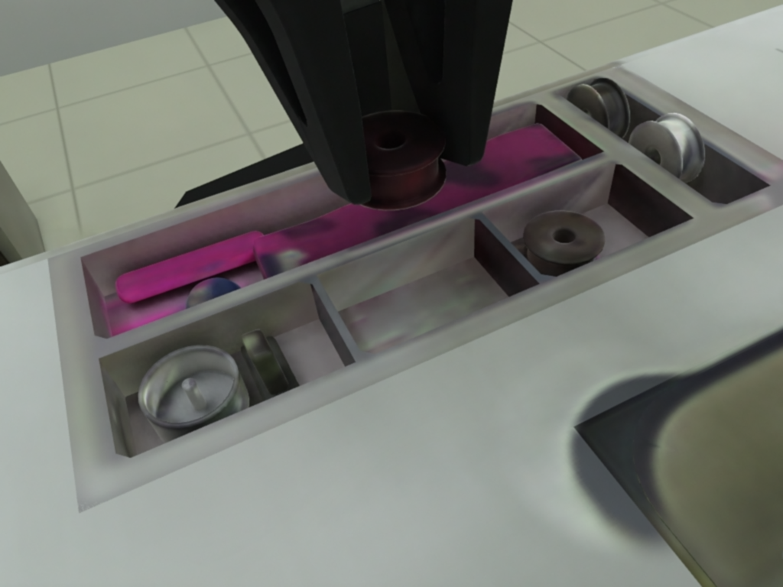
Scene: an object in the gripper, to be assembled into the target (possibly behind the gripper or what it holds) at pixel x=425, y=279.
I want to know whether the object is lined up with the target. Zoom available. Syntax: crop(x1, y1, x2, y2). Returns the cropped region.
crop(120, 90, 580, 550)
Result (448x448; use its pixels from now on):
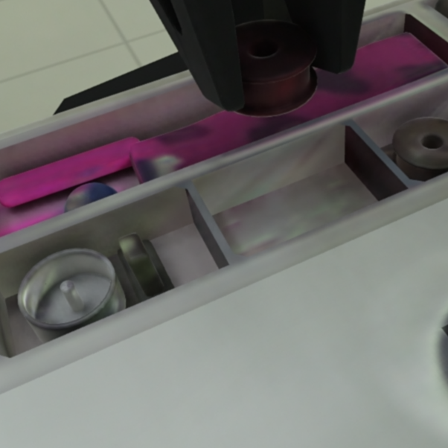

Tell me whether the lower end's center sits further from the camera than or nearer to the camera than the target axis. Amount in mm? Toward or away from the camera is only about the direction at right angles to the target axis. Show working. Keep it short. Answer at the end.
Lower end at [266, 84], target at [296, 184]
Gap along the axis ≈ 31.8 mm
Pushed straight in, it lands at [277, 193]
Its miss has a component of 8.0 px nearer to the camera
Scale that way ≈ 2.97 px/mm
Offset = 8.0 / 2.97 = 2.7 mm
=> 2.7 mm nearer

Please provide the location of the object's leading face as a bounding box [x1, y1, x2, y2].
[215, 55, 317, 117]

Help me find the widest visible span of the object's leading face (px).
102

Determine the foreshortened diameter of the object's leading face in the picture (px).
61

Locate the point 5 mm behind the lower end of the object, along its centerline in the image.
[264, 63]

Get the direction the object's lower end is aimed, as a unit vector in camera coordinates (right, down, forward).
[0.08, 0.68, 0.73]

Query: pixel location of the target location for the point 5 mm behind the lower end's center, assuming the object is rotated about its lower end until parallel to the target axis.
[264, 63]

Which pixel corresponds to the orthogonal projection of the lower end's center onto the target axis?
[289, 74]
